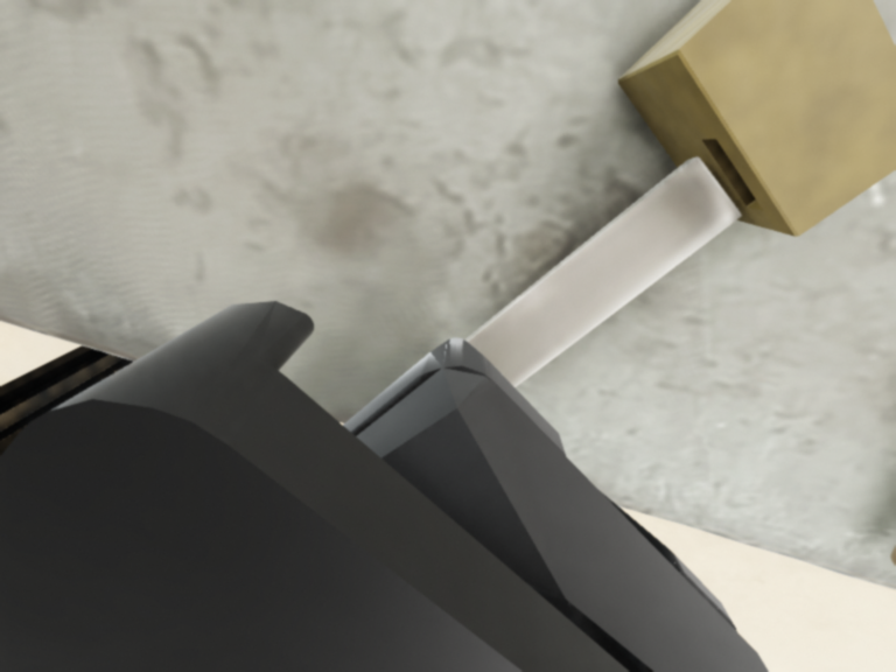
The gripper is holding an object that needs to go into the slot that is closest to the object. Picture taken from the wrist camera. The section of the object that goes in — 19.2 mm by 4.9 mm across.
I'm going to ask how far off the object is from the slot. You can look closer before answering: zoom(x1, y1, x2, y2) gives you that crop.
zoom(490, 40, 830, 380)
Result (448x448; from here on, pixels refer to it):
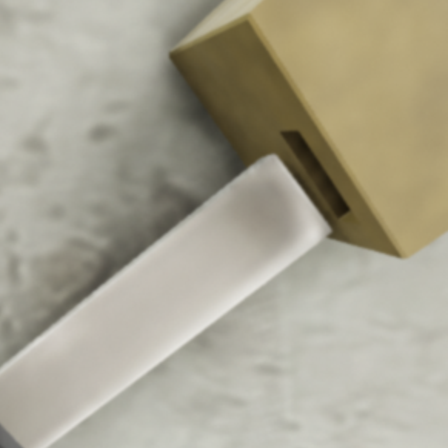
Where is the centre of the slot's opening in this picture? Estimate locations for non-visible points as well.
x=320, y=178
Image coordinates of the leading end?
x=299, y=192
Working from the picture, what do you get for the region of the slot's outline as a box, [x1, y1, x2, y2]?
[279, 130, 361, 225]
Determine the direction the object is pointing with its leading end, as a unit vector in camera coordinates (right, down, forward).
[0.73, -0.62, -0.28]
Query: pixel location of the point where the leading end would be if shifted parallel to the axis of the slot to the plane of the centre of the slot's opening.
x=306, y=187
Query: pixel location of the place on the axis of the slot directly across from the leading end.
x=313, y=183
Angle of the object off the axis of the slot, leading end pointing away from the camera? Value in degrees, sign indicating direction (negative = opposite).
+3
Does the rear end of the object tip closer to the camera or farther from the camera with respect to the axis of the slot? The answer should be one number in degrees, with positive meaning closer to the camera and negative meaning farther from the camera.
+3
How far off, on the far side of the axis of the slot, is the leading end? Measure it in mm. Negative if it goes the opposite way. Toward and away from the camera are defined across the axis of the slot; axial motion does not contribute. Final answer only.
+8.0
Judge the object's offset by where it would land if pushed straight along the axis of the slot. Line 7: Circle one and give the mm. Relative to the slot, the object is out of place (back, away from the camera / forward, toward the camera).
Back, away from the camera, 8.0 mm
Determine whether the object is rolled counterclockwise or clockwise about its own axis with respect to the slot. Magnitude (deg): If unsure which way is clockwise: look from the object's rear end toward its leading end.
8° counterclockwise
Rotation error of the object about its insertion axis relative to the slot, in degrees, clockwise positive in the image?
-8
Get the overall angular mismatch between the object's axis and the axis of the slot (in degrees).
3
